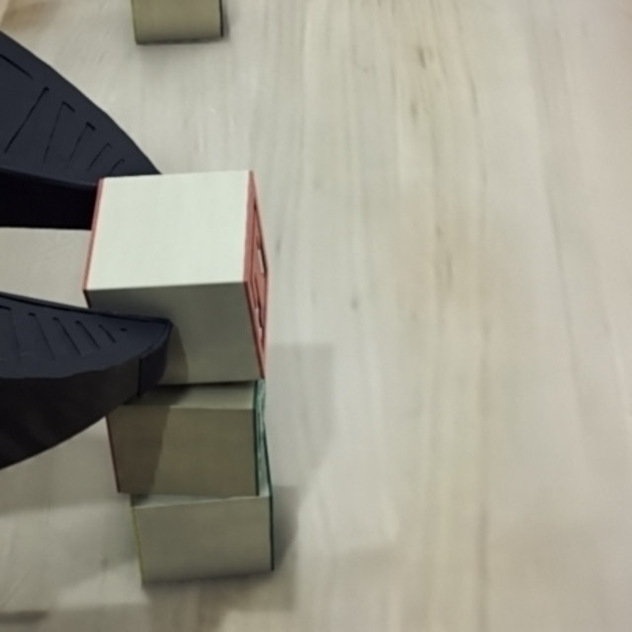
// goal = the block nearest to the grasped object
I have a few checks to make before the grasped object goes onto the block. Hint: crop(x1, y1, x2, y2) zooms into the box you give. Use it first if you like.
crop(30, 130, 390, 490)
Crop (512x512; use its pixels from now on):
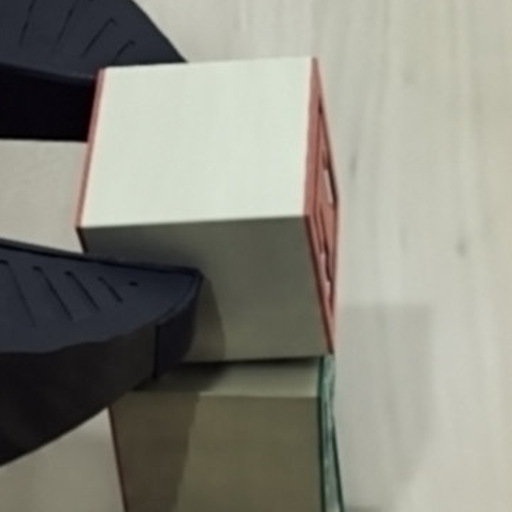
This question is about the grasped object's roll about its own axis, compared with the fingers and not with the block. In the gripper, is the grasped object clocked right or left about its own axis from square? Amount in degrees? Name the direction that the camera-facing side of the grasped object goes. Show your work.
Across its leading end, its midline runs from (129, 285) to (337, 275)
Square in the fingers, that would run from (129, 291) to (337, 269)
So it's rolled about 4° left
Answer: left, 4°
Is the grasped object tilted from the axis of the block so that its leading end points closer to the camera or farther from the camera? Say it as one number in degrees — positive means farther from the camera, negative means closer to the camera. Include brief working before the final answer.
If it were straight, the grasped object would be seen about 44° from end-on
It's seen about 41° from end-on
Its rear end leans 44 - 41 = 3° closer to the camera, so its leading end points farther from the camera
Answer: 3
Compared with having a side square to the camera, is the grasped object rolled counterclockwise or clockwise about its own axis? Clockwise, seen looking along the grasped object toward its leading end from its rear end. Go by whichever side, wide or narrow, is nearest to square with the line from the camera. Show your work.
Across its leading end, its midline runs from (129, 285) to (337, 275)
Square to the camera, that would run from (130, 304) to (335, 256)
So it's rolled about 14° clockwise
Answer: clockwise
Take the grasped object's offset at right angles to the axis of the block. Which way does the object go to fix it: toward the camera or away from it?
Toward the camera, 3.8 mm.
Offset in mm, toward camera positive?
-3.8 mm
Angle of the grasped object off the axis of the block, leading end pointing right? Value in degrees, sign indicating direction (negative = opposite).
6
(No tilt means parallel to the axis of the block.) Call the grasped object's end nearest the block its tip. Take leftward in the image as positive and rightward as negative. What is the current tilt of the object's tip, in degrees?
-6°
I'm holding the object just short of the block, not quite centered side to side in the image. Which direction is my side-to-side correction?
Leftward.
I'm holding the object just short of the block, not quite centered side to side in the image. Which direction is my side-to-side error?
Rightward.
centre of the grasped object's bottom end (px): (233, 280)
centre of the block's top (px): (222, 315)
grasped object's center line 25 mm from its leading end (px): (204, 159)
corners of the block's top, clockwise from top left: (129, 239), (333, 244), (323, 396), (102, 391)
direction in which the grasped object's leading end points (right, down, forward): [0.08, 0.65, 0.76]
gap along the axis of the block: 3.1 mm
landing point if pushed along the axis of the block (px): (234, 295)
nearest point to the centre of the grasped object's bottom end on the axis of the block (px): (221, 300)
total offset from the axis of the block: 4.2 mm
